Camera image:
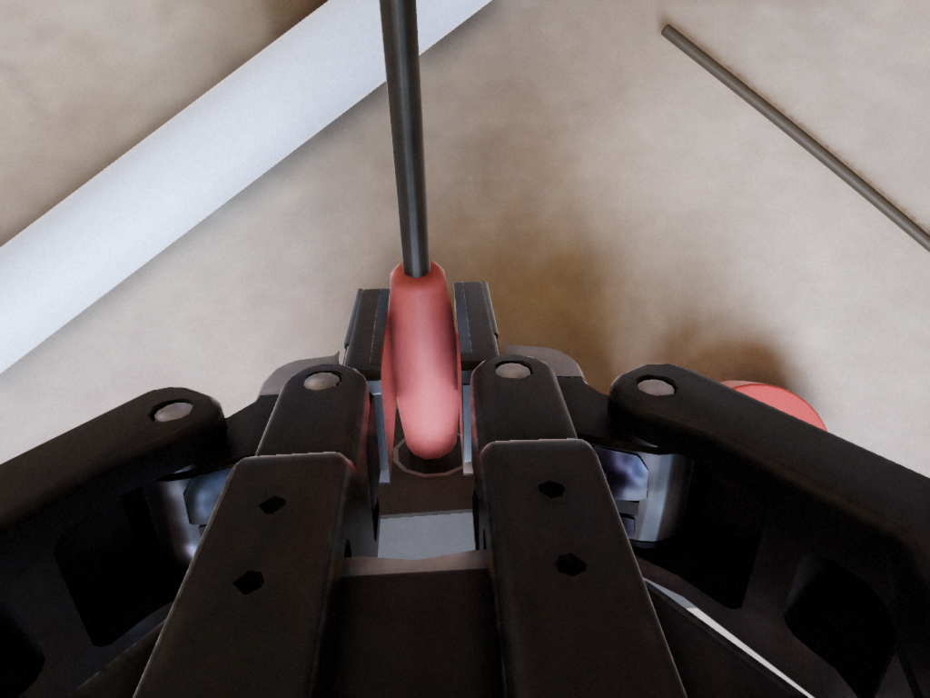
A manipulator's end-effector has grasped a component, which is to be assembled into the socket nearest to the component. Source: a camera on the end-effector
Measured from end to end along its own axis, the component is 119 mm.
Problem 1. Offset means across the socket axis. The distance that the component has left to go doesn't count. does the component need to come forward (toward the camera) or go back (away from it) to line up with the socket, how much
back, 1 mm
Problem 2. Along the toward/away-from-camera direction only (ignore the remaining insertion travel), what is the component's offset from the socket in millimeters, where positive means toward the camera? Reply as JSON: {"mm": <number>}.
{"mm": 1}
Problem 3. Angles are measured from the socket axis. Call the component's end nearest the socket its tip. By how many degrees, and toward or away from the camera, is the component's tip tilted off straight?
19.5 degrees, away from the camera.
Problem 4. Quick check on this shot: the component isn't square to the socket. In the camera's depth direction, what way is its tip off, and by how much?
Away from the camera, 19.5°
